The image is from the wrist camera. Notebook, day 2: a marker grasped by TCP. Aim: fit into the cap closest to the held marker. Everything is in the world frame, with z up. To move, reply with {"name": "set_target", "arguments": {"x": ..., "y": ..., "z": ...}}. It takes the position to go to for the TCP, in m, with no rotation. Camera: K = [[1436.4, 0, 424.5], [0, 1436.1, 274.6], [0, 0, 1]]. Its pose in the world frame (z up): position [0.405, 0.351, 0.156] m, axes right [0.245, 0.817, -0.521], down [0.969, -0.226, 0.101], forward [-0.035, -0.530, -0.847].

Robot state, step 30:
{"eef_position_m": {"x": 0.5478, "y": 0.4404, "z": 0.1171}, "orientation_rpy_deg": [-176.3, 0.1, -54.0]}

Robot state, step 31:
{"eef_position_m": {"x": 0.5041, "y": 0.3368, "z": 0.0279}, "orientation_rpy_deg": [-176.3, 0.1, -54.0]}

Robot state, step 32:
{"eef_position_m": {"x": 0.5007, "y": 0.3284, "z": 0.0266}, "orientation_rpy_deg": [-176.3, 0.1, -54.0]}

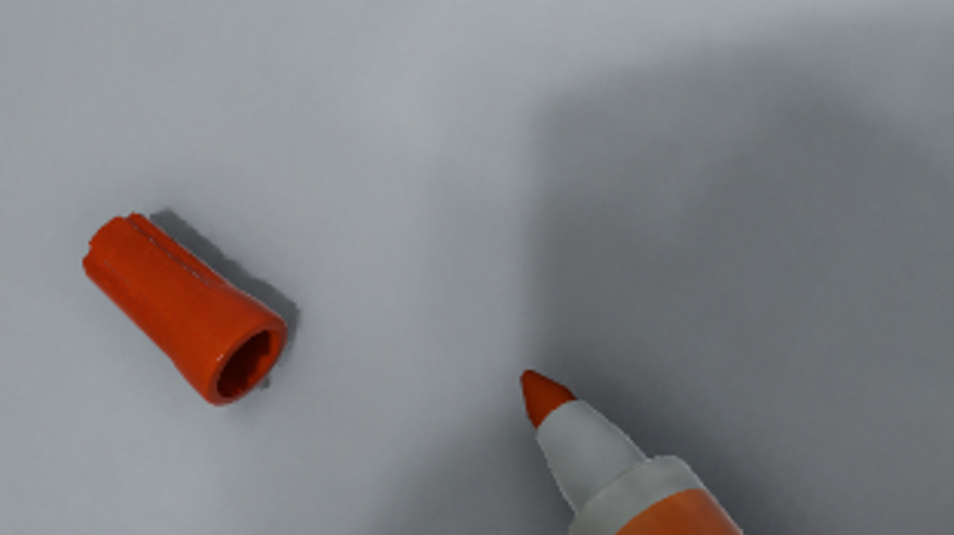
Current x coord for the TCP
0.5007
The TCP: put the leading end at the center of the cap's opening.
{"name": "set_target", "arguments": {"x": 0.4915, "y": 0.2918, "z": 0.0325}}
